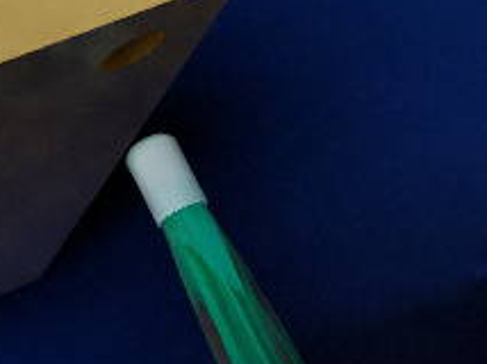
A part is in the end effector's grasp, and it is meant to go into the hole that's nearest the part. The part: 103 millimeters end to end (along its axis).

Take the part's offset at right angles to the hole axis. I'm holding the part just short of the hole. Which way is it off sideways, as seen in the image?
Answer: Left.
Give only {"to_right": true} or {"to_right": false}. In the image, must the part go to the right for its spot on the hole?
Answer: {"to_right": true}
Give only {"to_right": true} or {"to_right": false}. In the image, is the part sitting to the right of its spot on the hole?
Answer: {"to_right": false}
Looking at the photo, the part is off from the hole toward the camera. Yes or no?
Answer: No
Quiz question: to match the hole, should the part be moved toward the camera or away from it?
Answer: Toward it
